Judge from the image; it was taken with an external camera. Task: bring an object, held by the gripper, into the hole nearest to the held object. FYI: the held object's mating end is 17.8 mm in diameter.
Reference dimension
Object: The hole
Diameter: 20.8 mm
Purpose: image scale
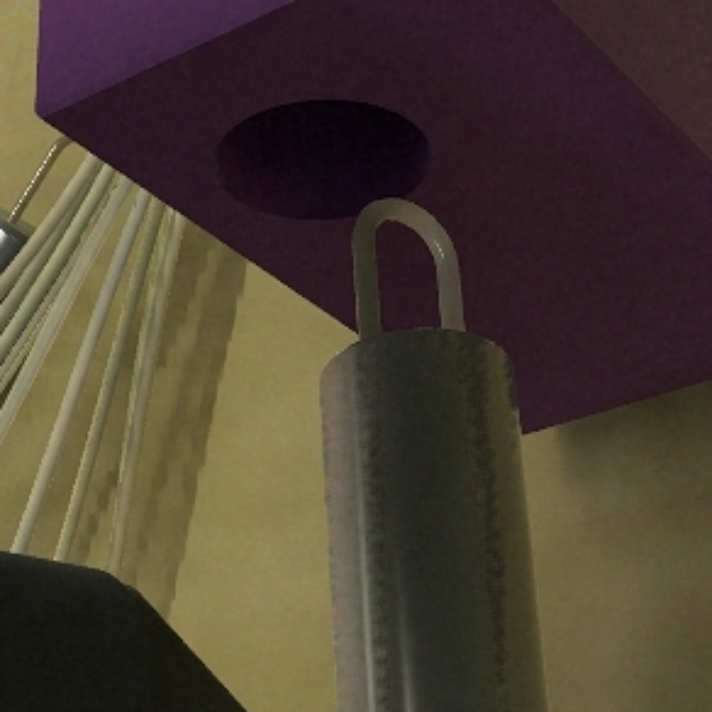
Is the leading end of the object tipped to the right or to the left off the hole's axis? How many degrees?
1° left
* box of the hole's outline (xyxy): [213, 99, 431, 219]

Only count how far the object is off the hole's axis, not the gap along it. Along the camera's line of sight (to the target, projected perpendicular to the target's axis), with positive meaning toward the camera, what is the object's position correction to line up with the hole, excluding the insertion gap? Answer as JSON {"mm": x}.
{"mm": 4}
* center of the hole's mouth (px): x=322, y=162
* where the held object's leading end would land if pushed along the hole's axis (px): x=400, y=178

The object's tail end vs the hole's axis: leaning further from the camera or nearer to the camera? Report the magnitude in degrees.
1° nearer

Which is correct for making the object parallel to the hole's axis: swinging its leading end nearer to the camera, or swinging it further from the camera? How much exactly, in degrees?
1° nearer
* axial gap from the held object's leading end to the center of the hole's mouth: 0.3 cm
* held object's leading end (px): x=401, y=202
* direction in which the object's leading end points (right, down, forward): [-0.01, -0.88, 0.47]
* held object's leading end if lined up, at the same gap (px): x=322, y=186
